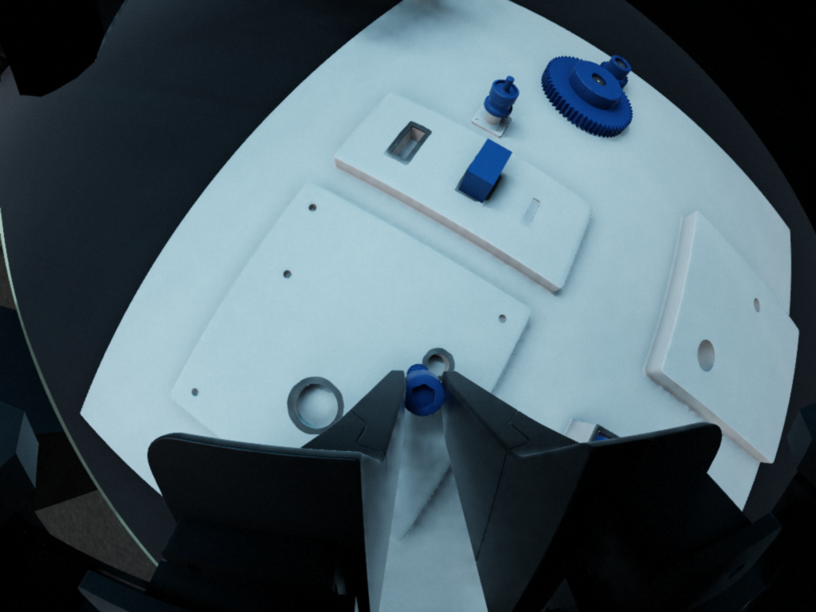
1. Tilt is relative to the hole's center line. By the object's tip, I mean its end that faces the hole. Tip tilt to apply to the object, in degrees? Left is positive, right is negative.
+3°

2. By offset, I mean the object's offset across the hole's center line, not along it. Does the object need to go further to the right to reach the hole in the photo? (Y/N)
Y

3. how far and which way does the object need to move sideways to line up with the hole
8.2 mm right

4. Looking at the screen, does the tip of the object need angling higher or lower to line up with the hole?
Lower

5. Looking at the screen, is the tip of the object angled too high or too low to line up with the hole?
Too high

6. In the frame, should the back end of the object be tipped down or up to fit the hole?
up

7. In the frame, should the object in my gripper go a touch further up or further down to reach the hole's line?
up

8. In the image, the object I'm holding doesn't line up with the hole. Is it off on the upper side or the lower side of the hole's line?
lower

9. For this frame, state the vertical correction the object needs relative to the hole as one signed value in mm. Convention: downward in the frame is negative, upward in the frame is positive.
+3.6 mm
